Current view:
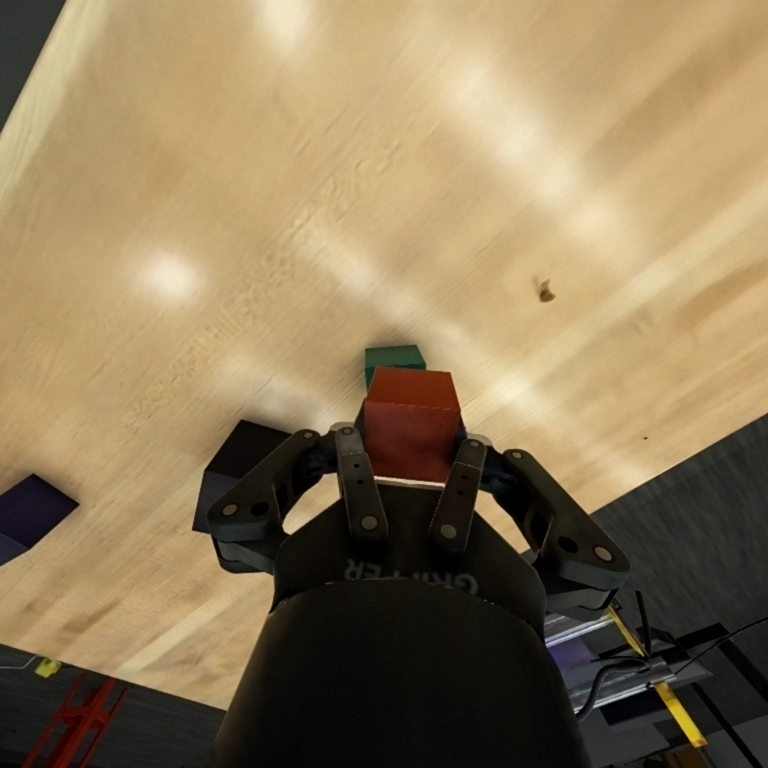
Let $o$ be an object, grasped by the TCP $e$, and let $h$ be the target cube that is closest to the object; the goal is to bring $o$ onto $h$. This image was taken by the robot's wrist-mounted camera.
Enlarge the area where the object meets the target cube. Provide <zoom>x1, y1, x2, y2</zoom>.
<zoom>350, 330, 490, 470</zoom>
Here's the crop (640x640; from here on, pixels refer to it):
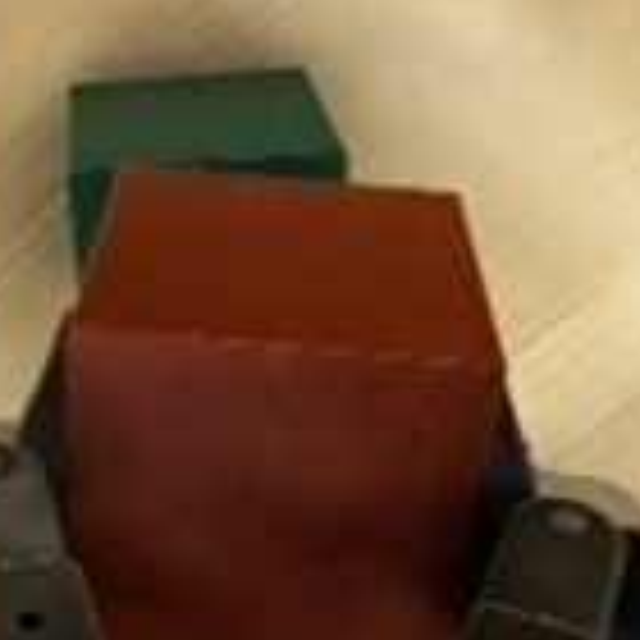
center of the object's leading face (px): (275, 327)
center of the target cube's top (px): (213, 289)
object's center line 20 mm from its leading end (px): (272, 395)
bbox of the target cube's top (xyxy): [65, 150, 351, 416]
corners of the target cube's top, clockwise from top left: (65, 172), (351, 150), (349, 395), (87, 416)
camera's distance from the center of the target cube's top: 21.5 cm
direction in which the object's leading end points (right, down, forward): [0.10, -0.42, 0.90]
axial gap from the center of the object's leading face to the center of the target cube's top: 13 mm
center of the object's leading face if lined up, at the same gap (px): (222, 327)
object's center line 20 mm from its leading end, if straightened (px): (295, 395)
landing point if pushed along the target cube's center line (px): (263, 289)
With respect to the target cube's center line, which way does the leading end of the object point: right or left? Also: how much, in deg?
9° right
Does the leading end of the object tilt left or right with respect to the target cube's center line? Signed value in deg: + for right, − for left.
+9
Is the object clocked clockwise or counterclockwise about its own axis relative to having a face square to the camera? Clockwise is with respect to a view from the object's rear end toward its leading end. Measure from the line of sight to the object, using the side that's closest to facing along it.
clockwise
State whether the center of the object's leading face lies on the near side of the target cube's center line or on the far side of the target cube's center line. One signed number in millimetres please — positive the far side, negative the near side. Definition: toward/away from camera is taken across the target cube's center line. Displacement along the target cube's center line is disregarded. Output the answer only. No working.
+2
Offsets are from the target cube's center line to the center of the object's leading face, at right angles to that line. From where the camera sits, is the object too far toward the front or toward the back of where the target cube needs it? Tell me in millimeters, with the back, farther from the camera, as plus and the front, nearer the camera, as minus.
+2 mm
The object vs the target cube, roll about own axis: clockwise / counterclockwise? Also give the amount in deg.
6° clockwise
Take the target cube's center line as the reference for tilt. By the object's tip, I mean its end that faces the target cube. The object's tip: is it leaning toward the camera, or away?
away
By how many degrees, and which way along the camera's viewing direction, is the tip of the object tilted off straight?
2° away from the camera
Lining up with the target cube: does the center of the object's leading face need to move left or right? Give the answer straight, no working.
left
